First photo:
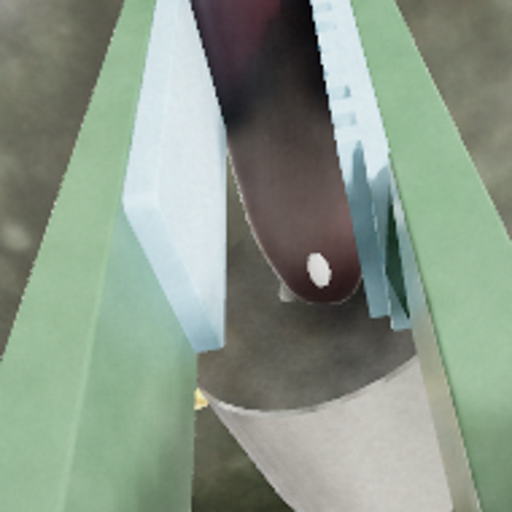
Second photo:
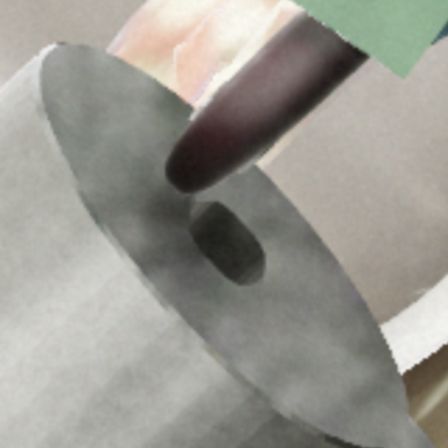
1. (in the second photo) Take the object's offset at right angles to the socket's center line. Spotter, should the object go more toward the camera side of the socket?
No
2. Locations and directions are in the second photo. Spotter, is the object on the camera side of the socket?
Yes
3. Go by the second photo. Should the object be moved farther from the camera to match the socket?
Yes
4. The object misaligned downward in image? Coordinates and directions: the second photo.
No
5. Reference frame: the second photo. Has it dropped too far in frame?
No
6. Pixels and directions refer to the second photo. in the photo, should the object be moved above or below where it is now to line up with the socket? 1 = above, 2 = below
2
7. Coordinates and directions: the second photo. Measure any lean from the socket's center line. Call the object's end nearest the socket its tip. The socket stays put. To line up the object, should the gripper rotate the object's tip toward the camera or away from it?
Rotate the tip 14.2° toward the camera.
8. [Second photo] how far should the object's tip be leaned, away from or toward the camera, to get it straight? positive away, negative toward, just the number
-14.2°
